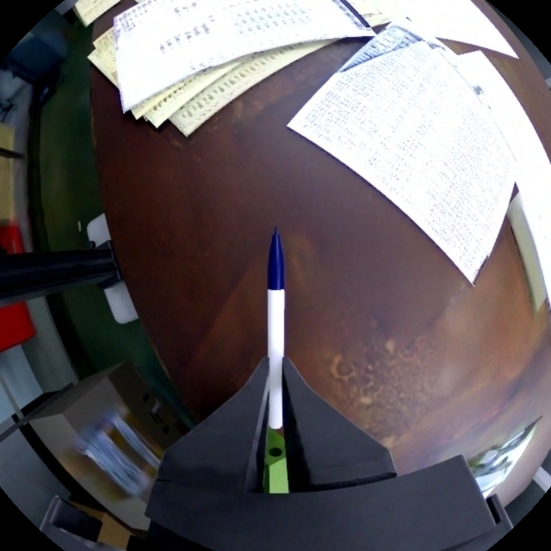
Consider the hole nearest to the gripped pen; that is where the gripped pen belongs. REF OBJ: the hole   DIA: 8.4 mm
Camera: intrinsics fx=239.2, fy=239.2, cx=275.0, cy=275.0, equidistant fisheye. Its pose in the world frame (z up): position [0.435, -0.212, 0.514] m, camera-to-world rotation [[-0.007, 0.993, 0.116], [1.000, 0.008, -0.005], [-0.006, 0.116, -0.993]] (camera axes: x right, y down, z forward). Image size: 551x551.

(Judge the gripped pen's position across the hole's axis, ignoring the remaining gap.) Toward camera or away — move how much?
1.6 mm away from the camera.
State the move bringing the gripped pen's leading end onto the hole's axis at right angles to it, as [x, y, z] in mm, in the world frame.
[0.0, 0.1, -1.6]
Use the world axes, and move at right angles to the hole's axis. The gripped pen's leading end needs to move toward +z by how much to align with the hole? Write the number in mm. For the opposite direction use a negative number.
-1.6
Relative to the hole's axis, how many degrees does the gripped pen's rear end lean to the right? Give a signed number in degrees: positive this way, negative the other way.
0
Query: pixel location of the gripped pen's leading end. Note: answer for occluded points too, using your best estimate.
(275, 424)
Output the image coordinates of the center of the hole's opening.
(275, 452)
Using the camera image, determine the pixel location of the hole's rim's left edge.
(268, 452)
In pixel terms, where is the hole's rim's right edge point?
(282, 452)
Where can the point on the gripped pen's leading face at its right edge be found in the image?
(282, 424)
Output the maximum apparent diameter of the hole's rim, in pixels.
13
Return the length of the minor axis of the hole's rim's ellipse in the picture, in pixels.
9
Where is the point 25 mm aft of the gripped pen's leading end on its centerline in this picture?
(275, 390)
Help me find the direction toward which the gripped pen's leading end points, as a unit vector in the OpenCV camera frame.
[0.00, 0.99, 0.13]
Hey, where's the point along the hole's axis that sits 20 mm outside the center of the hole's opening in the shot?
(275, 431)
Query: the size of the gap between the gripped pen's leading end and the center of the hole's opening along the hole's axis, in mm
27.2
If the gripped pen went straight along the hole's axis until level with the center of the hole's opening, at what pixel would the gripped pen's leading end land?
(275, 453)
